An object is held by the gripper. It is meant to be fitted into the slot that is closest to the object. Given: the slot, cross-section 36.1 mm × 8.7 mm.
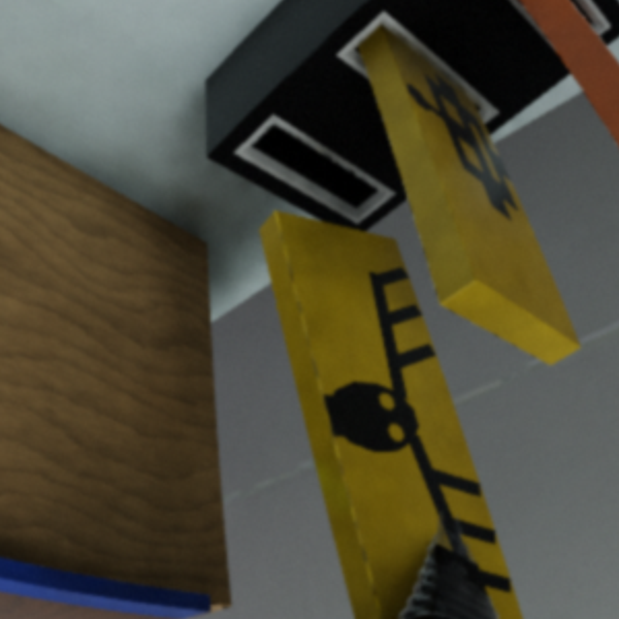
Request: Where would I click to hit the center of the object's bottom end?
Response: [330, 233]
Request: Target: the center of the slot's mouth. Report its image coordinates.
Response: [319, 173]
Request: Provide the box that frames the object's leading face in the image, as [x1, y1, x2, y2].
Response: [257, 208, 396, 254]
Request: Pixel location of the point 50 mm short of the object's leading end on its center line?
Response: [393, 443]
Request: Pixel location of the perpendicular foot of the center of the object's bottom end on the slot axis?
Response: [330, 233]
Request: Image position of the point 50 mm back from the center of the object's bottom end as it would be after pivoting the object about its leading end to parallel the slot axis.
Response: [369, 437]
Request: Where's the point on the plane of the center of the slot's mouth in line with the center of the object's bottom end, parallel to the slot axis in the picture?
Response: [318, 173]
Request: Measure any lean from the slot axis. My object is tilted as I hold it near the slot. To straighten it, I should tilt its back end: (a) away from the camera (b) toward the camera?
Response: b
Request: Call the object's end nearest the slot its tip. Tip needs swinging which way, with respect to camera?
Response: Away from the camera.
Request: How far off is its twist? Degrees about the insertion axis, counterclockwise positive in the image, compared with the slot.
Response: +10
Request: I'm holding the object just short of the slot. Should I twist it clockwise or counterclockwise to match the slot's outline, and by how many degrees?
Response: Clockwise, 10 degrees.
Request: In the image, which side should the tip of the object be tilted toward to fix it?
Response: Right
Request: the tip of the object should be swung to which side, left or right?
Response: right
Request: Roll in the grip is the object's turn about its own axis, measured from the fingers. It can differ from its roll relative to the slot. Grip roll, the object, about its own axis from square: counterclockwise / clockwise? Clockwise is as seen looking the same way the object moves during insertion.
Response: Counterclockwise
